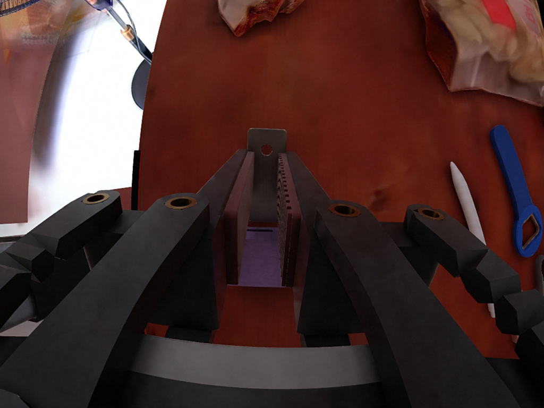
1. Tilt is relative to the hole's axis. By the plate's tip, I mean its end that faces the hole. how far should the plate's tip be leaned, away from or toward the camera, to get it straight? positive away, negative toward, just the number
-6.1°
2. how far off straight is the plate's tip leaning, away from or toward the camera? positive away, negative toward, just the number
+6.1°
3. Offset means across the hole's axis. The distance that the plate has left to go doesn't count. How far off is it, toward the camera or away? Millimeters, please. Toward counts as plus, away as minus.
-2.7 mm
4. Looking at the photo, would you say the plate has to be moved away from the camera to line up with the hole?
No
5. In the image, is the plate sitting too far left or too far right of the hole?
Right
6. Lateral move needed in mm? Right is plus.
-5.1 mm
